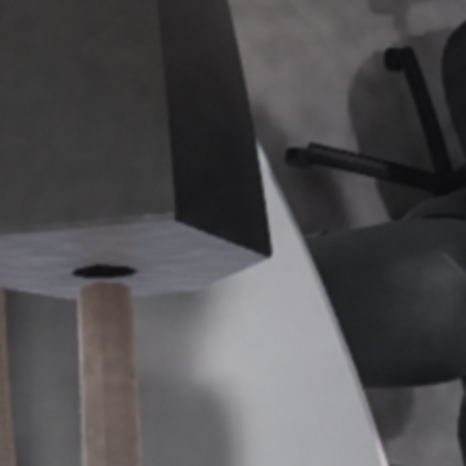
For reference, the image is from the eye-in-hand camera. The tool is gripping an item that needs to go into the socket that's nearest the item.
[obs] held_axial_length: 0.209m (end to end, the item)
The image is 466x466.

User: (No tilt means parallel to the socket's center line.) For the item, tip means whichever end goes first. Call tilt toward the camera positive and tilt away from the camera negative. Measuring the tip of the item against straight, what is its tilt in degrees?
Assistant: -7°
